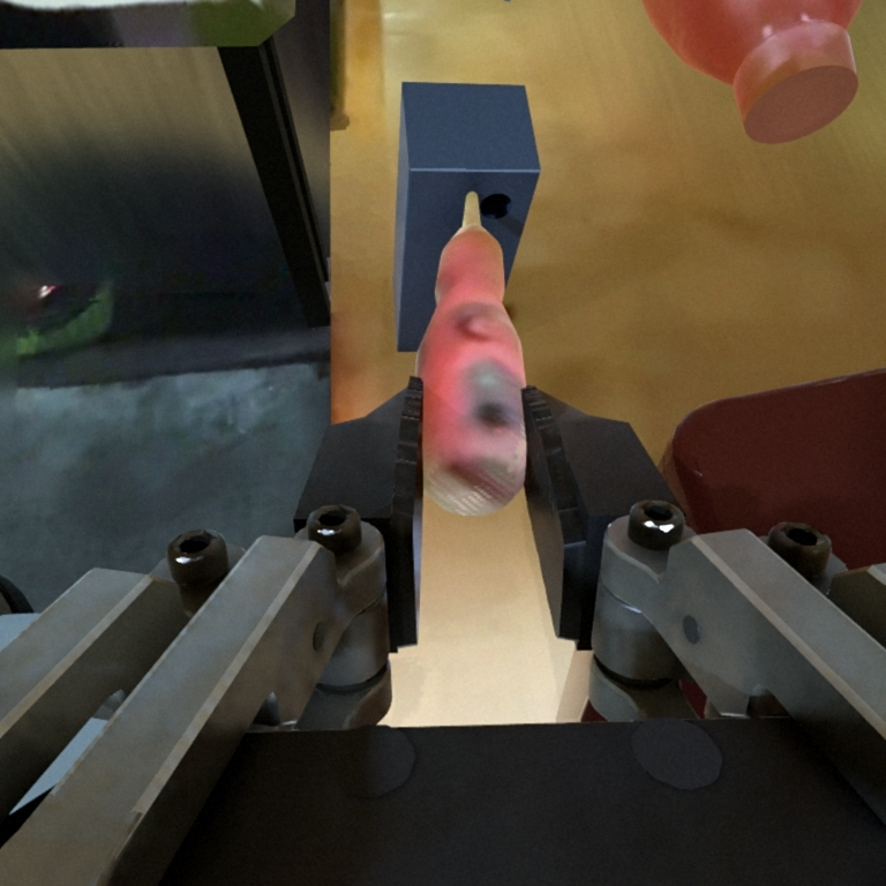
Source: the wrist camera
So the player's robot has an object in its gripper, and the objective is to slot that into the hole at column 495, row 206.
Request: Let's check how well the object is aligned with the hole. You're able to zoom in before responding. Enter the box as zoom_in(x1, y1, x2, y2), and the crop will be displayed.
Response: zoom_in(370, 80, 580, 290)
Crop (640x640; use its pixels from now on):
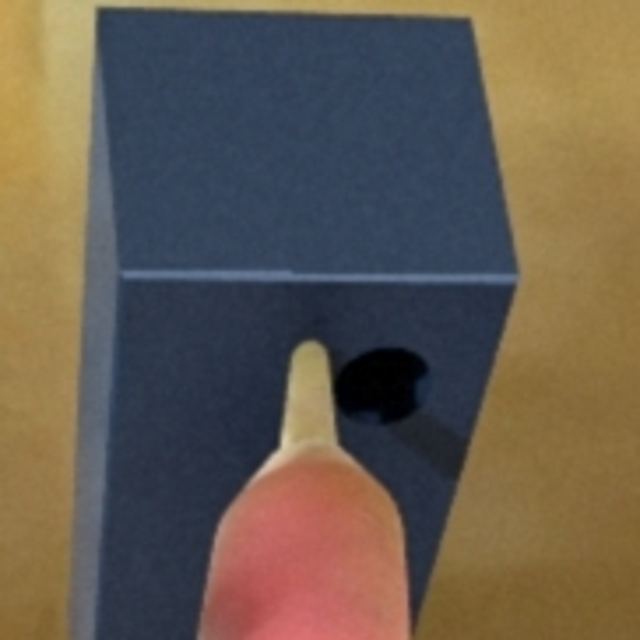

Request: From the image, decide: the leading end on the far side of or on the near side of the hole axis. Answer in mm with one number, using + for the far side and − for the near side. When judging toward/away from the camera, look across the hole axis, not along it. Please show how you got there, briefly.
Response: Leading end at (309, 360), hole at (382, 387)
Gap along the axis ≈ 1.6 mm
Pushed straight in, it lands at (307, 345)
Its miss has a component of 54.1 px to the near side
Scale that way ≈ 8.3 px/mm
Offset = 54.1 / 8.3 = 6.5 mm
Answer: -6.5

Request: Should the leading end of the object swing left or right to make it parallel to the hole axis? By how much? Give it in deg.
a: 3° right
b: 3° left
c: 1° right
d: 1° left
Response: b

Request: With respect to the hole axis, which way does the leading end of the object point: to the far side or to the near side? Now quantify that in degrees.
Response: 15° to the far side

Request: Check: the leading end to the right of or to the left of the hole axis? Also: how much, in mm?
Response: 5.9 mm left
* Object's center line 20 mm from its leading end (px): (312, 503)
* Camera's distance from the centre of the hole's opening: 19.1 cm
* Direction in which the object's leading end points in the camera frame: [0.01, -0.79, 0.62]
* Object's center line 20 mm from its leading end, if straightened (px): (334, 550)
